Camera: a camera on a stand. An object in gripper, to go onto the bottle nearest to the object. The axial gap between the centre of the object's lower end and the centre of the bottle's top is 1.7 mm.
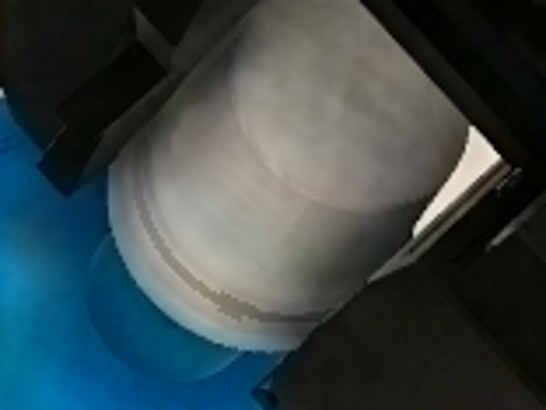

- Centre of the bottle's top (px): [216, 253]
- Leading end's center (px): [253, 208]
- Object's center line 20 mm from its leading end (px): [336, 110]
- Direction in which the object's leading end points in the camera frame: [-0.39, 0.41, 0.83]
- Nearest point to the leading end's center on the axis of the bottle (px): [223, 247]
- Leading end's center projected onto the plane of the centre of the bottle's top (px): [246, 215]
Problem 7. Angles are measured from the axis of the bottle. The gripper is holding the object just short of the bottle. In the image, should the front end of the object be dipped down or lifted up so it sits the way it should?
up
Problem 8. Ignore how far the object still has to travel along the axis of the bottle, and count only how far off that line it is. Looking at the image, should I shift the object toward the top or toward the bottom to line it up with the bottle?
Shift it toward the bottom of the image.
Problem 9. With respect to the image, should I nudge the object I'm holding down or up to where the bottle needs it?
down
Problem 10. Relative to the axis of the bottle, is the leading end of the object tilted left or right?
Right
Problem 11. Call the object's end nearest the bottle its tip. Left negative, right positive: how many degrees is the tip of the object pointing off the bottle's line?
2°
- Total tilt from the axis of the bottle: 4°
